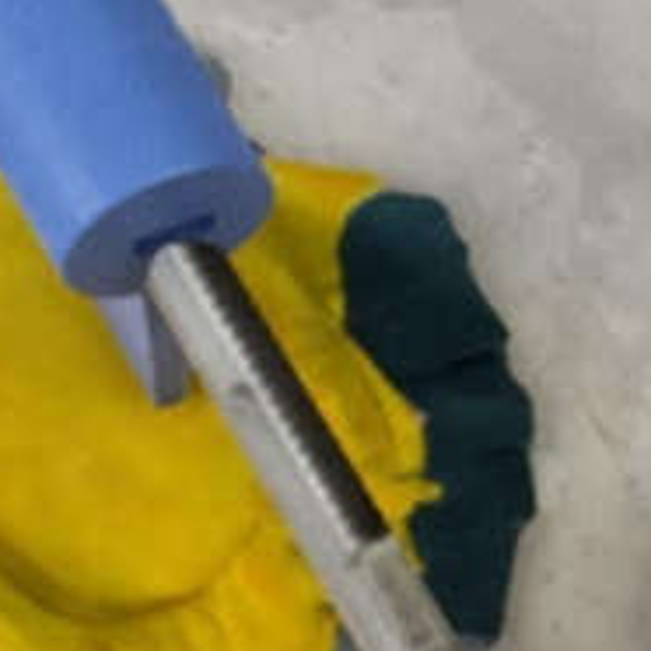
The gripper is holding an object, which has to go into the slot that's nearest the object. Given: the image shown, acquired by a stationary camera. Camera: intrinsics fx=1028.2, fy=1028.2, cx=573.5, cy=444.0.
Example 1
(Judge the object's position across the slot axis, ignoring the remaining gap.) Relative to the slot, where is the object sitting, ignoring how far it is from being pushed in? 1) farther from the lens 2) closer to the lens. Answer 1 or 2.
1
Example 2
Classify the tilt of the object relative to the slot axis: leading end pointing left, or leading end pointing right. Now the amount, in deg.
0.0°
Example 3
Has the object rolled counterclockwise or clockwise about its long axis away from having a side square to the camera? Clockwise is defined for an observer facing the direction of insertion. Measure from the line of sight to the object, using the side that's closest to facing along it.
Clockwise
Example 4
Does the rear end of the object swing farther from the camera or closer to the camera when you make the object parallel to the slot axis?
Farther
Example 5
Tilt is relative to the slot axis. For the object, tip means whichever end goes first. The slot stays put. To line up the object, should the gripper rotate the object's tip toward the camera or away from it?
Rotate the tip 3.0° toward the camera.
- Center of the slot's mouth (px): [174, 235]
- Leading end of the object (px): [175, 251]
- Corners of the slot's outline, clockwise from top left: [133, 241], [214, 212], [213, 229], [134, 258]
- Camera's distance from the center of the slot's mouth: 14.9 cm
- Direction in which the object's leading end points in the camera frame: [-0.53, -0.83, 0.14]
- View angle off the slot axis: 64.9°
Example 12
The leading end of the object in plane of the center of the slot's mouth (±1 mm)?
Yes
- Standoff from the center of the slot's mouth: 0.8 mm
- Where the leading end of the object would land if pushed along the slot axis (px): [172, 246]
